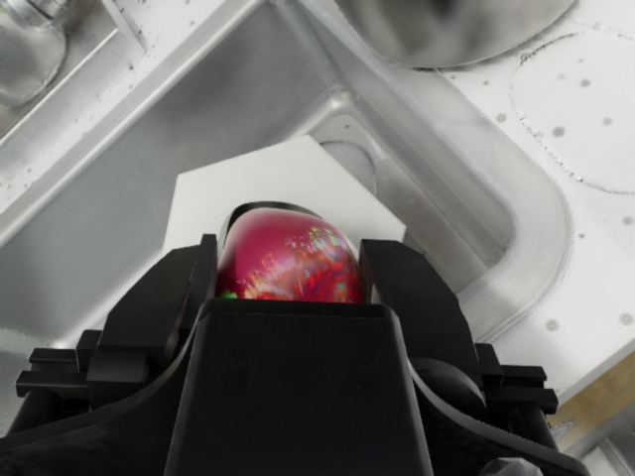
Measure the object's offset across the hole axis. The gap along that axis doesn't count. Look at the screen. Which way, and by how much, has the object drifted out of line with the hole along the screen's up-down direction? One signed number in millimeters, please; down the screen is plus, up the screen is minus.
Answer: -1.1 mm
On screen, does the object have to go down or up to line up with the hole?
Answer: Down
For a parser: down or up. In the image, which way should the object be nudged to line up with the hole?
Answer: down
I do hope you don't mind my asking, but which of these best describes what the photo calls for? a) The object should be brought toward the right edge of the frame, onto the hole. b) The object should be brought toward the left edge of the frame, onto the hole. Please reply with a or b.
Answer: b
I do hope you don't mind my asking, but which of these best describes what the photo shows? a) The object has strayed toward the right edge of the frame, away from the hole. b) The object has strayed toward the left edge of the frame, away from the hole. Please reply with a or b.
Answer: a
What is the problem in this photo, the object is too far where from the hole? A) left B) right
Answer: B
